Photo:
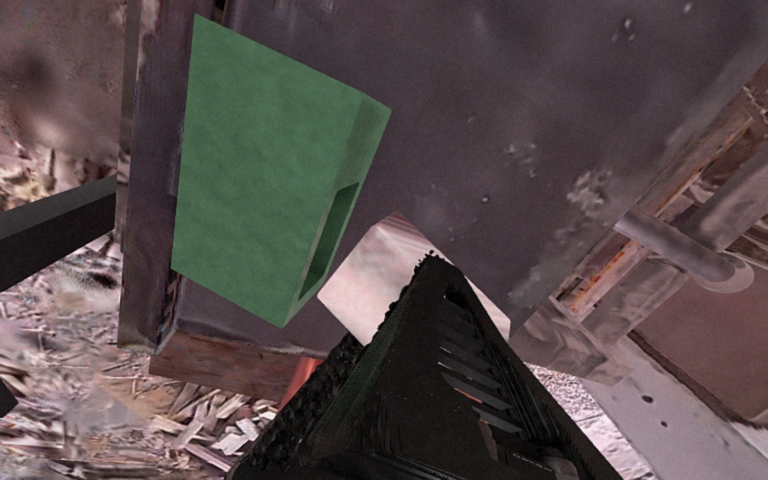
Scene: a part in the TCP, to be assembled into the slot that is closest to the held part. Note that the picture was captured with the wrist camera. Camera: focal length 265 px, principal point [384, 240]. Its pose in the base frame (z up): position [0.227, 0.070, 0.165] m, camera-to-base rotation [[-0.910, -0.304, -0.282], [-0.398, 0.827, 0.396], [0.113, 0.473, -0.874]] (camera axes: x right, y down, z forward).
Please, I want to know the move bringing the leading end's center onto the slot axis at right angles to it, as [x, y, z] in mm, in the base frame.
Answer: [-0.2, 0.3, -0.6]
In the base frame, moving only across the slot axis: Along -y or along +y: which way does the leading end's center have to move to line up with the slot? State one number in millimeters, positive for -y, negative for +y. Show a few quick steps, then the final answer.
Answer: Move down in the image ≈ 0.0 mm, along [0.18, 0.87, 0.45]
Move farther from the camera ≈ 0.7 mm, along [-0.33, 0.49, -0.81]
y: 0.0 × 0.87 + 0.7 × 0.49 = 0.3 mm
So: -0.3
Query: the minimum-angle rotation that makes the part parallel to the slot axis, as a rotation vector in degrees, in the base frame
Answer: [6, -8, 15]
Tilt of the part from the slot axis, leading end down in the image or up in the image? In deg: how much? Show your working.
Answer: Leading end at [354, 254]
20 mm back along its center line: [384, 285]
If it were straight, that would be at [392, 274]
The difference has a component of 13.4 px down in the image
At about 2.2 px/mm, that's 13.4 / 2.2 = 6.1 mm
Its tail end leans asin(6.1 / 20) = 18° that way, so its leading end points up in the image
So: Up, 18°
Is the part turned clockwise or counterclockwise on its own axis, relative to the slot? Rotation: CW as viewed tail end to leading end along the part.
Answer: Counterclockwise
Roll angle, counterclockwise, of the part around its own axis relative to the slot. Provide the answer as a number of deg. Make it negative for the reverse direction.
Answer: 11
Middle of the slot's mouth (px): [328, 241]
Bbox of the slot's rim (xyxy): [296, 181, 360, 302]
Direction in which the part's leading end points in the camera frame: [-0.71, -0.70, 0.08]
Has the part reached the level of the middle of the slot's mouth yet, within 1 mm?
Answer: No
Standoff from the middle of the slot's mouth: 13.6 mm
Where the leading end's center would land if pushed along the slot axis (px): [328, 241]
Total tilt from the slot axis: 18°
